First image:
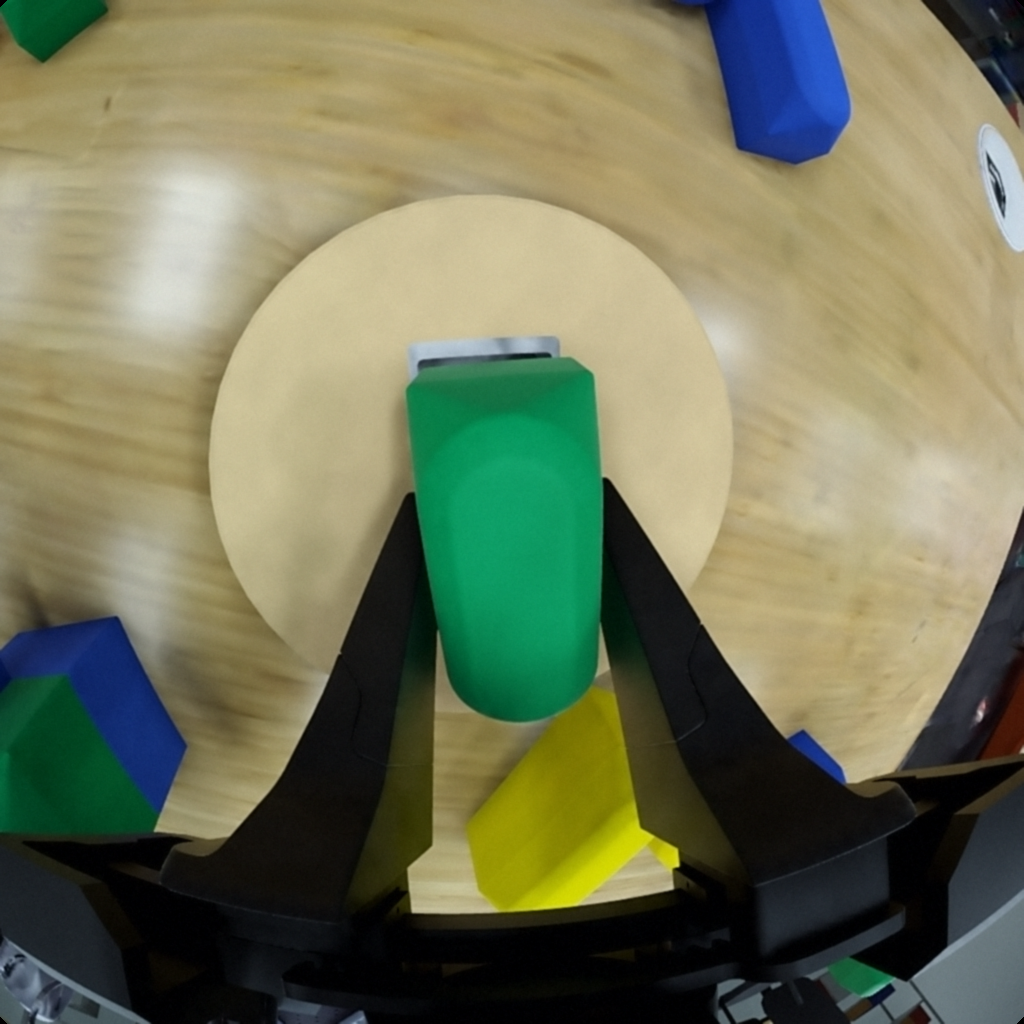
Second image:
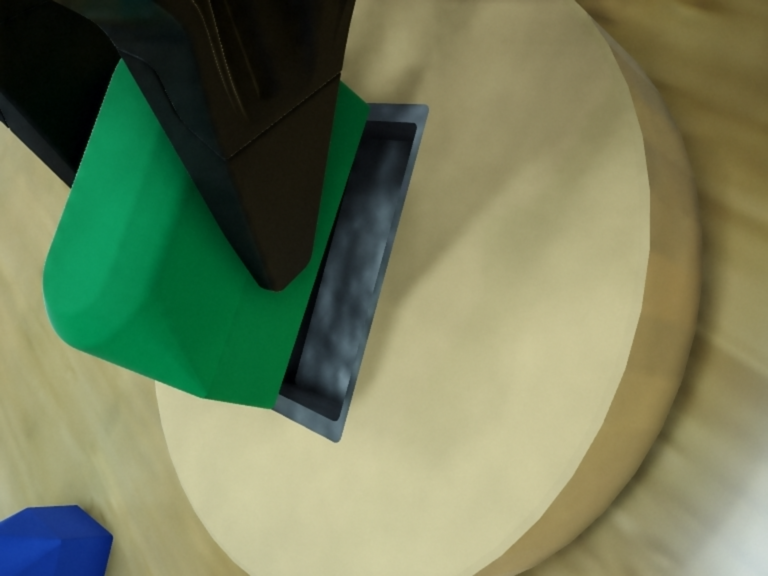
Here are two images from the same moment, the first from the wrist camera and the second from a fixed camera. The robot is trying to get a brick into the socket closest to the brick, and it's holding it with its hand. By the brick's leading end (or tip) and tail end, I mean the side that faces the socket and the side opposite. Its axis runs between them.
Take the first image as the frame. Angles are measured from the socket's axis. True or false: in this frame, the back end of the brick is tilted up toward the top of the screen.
False

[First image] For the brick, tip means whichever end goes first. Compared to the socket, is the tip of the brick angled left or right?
Right.

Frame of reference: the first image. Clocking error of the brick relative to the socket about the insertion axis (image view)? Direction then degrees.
CCW 2 deg

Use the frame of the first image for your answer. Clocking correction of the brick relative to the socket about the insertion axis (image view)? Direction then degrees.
CW 2 deg
